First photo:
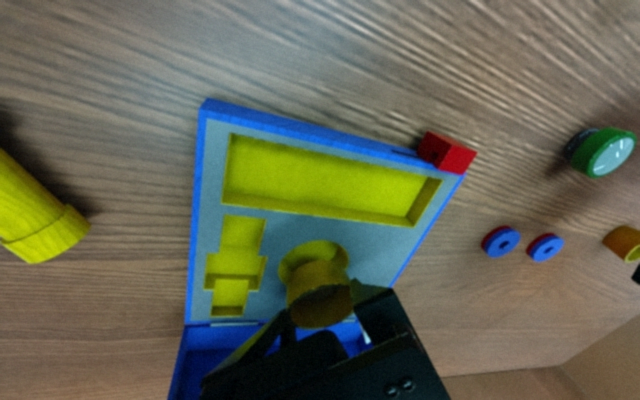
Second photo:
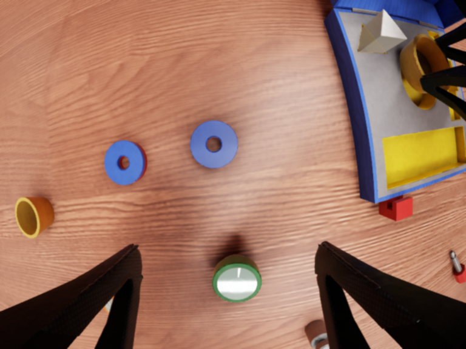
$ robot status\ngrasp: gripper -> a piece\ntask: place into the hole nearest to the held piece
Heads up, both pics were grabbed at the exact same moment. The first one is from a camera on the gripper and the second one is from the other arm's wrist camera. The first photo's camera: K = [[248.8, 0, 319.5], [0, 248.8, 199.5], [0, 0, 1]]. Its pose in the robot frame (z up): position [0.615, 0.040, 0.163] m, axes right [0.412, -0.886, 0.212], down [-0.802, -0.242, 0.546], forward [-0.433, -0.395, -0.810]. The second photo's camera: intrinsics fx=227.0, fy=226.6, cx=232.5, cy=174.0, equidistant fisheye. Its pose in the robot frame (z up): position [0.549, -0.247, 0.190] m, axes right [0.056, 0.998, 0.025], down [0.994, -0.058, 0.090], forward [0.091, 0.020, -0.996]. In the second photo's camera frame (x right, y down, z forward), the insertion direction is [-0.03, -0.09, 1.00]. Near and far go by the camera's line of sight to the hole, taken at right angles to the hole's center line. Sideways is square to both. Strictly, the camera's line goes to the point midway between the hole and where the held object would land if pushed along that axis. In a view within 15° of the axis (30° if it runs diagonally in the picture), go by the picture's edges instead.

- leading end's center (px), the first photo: (316, 280)
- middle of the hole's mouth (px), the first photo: (314, 267)
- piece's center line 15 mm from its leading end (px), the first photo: (320, 296)
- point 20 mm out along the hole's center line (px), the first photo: (319, 288)
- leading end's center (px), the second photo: (416, 69)
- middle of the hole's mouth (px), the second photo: (420, 81)
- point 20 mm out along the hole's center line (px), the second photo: (434, 76)
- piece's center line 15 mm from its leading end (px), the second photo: (426, 65)
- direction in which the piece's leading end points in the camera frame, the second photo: [0.00, -0.08, 1.00]
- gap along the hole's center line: 3.1 mm
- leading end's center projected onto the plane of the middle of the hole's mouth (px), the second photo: (414, 70)
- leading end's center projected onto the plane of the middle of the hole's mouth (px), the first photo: (316, 277)
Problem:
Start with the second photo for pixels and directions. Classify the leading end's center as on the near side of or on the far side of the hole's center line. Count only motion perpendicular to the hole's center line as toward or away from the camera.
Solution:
near side
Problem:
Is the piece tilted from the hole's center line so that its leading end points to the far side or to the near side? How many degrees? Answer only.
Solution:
1 degree to the far side
